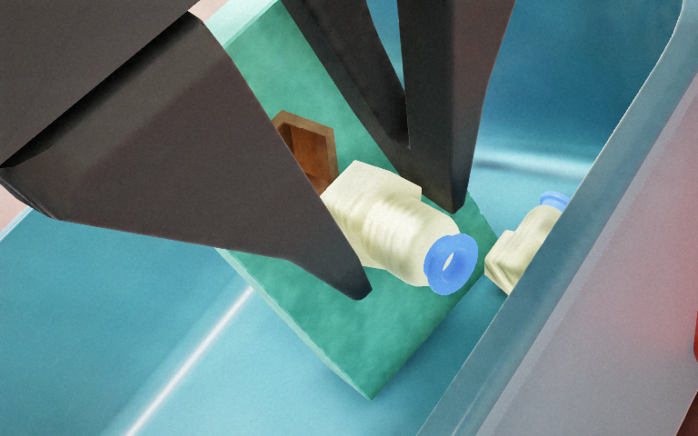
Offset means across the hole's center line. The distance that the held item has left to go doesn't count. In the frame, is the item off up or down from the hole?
down
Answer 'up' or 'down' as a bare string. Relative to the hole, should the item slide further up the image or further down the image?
up
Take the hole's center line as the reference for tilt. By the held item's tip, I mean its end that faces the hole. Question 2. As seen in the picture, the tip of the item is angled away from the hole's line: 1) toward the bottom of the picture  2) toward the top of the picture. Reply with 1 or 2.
2
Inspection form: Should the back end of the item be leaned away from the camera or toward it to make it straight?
The back end should be leaned 12° toward the camera.
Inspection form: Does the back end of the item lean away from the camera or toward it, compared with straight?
The back end leans 12° away from the camera.
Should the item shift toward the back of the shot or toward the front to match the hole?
Toward the front
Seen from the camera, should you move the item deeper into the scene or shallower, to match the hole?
Shallower
